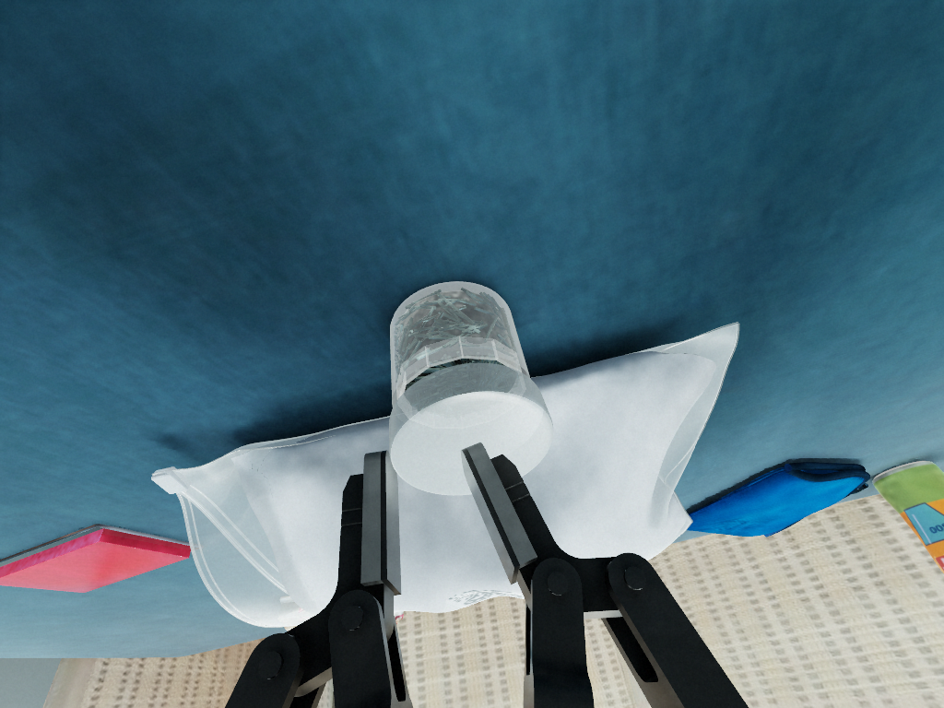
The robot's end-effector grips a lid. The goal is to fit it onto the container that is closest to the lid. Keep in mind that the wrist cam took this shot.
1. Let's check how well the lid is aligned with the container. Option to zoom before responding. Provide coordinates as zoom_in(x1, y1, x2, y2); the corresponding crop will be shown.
zoom_in(380, 290, 620, 530)
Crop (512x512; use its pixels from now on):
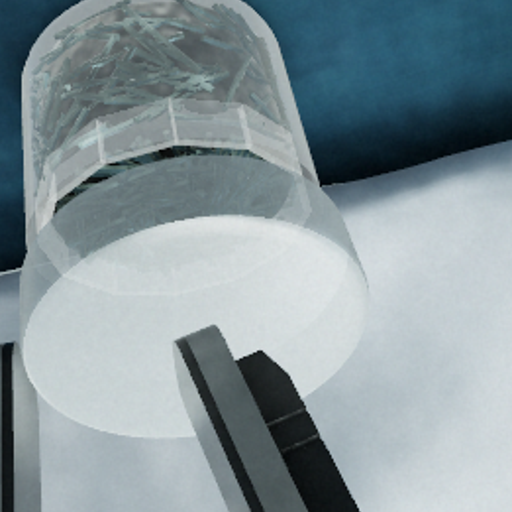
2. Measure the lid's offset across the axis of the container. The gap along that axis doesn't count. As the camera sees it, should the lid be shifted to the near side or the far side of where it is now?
the far side
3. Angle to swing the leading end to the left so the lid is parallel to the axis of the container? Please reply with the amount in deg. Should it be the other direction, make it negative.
-1.6
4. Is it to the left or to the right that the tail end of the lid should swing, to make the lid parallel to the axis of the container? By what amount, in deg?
1.6 deg left
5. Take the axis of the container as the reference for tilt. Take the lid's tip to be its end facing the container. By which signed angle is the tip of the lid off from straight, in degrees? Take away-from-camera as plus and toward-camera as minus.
+10.4°
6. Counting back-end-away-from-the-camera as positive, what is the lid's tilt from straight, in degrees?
-10.4 degrees
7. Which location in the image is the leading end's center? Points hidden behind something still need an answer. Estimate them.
(188, 280)
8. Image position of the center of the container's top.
(176, 226)
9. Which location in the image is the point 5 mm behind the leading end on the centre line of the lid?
(193, 304)
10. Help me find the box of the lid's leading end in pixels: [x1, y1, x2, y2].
[19, 154, 349, 379]
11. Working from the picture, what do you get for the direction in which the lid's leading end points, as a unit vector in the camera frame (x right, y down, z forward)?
[-0.16, -0.64, 0.75]
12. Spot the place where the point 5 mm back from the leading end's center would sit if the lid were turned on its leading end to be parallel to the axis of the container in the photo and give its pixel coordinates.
(192, 307)
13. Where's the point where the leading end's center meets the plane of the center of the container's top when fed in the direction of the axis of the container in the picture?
(178, 220)
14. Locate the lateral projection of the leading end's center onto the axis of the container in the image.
(186, 286)
